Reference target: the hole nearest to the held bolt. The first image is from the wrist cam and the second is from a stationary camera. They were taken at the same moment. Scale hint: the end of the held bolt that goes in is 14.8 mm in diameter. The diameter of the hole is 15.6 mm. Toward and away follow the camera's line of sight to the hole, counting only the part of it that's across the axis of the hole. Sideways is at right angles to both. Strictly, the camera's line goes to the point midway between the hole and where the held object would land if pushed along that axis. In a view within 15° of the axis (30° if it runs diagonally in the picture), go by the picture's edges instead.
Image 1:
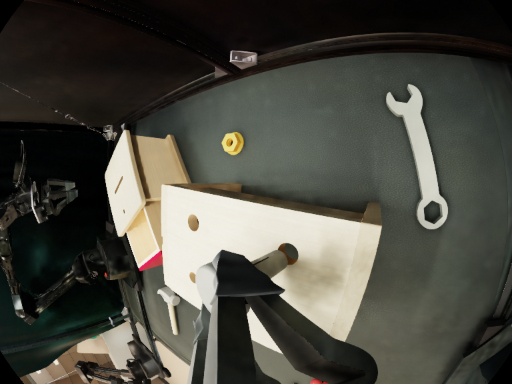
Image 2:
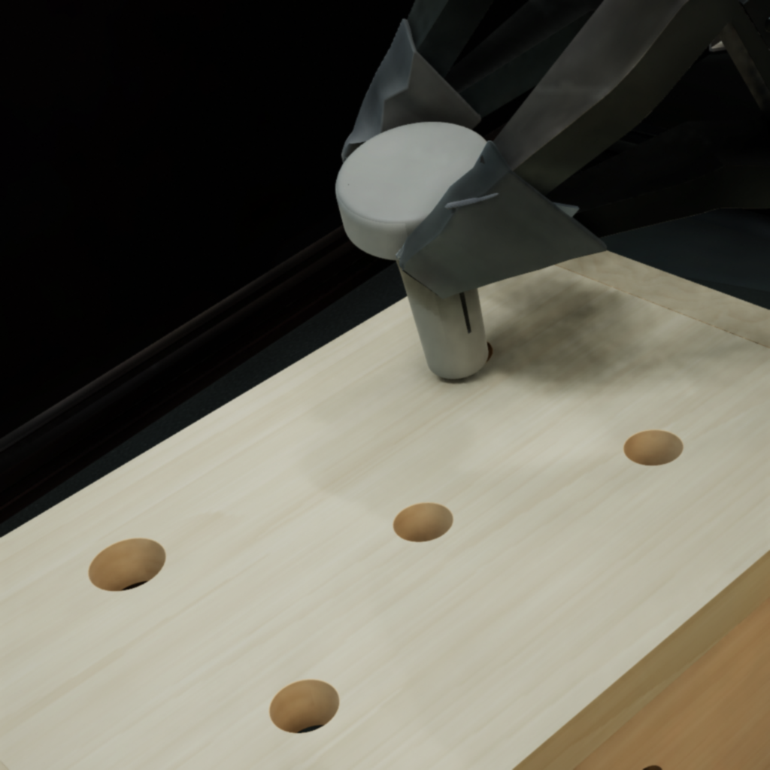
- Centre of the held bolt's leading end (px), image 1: x=279, y=259
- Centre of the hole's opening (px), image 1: x=287, y=254
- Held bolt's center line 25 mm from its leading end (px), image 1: x=253, y=274
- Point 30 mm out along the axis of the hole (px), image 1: x=264, y=270
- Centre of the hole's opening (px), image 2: x=459, y=354
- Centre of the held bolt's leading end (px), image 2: x=457, y=357
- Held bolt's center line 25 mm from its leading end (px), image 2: x=439, y=277
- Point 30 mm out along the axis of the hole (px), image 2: x=443, y=242
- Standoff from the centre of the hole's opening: 0.0031 m
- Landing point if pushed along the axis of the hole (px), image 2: x=459, y=368
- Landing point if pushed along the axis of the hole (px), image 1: x=281, y=258
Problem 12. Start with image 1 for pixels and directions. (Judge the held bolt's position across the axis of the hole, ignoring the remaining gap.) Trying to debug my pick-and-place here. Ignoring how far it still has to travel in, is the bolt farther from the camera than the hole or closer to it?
Farther
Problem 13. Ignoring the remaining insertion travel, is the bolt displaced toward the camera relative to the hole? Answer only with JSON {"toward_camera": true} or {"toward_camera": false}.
{"toward_camera": false}
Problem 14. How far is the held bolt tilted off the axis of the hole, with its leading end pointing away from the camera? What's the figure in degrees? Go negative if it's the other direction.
-11
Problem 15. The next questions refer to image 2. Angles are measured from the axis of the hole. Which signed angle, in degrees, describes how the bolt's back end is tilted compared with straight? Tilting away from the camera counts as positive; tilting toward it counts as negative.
-11°
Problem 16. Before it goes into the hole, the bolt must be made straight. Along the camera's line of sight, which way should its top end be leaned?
Away from the camera
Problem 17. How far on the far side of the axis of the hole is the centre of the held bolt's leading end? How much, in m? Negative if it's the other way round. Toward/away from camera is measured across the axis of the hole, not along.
-0.0060
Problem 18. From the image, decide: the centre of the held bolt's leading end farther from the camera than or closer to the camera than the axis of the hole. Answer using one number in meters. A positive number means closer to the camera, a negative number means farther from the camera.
0.0060
